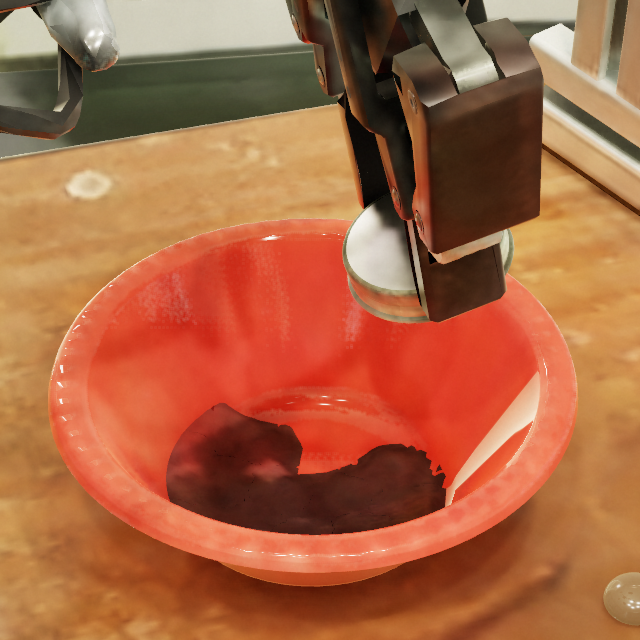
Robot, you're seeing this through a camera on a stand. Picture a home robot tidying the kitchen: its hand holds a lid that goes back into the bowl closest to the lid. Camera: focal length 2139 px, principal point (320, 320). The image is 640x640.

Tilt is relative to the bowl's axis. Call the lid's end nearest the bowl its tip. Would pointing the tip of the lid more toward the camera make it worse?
No

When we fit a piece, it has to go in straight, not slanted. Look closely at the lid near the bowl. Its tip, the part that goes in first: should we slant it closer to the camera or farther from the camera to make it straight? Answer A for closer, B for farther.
A

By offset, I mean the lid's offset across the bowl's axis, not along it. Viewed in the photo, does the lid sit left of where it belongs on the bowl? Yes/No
No

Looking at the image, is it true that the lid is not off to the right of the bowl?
No

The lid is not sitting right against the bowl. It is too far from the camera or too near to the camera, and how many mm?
Too near to the camera, by 1.3 mm.

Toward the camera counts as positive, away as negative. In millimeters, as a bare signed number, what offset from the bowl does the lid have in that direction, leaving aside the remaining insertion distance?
1.3
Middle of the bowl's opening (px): (311, 369)
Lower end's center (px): (430, 262)
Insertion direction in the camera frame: [-0.01, 0.76, 0.65]
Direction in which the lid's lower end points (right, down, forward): [0.27, 0.68, 0.68]
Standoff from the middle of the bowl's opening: 40.6 mm
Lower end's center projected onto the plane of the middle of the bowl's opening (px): (423, 377)
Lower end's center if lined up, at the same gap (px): (313, 255)
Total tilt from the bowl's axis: 17°
